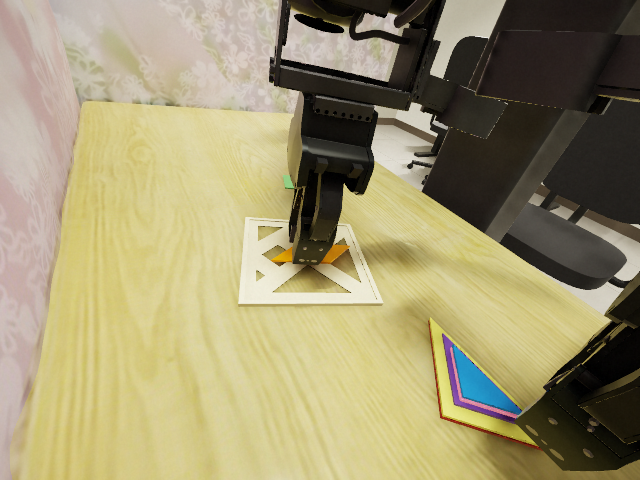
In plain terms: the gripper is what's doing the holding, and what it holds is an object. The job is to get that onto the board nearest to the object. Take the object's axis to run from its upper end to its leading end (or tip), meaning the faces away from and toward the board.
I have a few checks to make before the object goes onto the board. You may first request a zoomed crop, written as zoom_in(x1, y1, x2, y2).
zoom_in(210, 120, 490, 400)
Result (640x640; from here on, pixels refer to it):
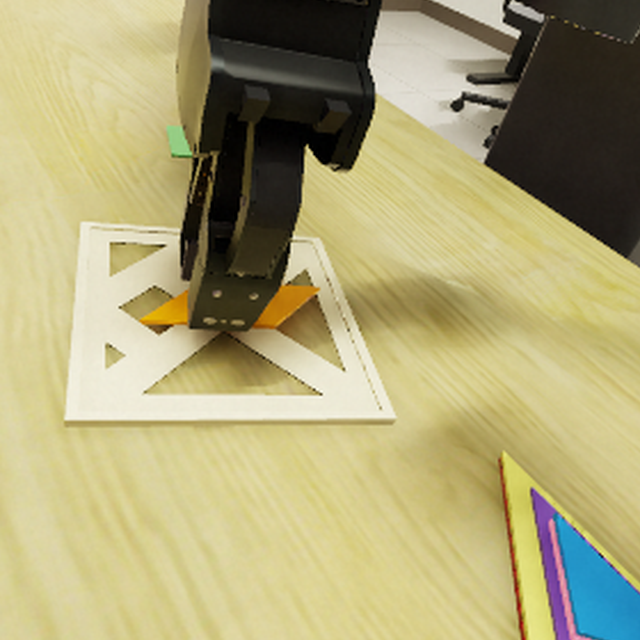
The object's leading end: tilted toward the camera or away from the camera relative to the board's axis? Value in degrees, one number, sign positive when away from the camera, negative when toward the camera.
0.3
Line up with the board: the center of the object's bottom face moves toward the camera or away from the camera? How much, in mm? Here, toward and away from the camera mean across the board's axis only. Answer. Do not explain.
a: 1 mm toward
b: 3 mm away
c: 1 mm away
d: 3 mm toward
d
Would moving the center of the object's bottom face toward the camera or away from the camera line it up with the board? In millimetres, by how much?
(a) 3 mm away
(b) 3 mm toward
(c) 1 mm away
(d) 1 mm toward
b
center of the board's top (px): (219, 311)
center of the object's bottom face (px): (236, 305)
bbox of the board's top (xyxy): [78, 228, 382, 415]
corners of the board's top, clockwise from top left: (89, 228), (312, 243), (382, 414), (78, 415)
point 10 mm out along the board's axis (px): (223, 294)
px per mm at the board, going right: 2.1
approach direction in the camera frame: [-0.19, 0.79, 0.58]
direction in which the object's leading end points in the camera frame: [-0.19, 0.78, 0.59]
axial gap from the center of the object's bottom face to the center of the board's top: 3 mm
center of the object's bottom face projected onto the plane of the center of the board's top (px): (235, 310)
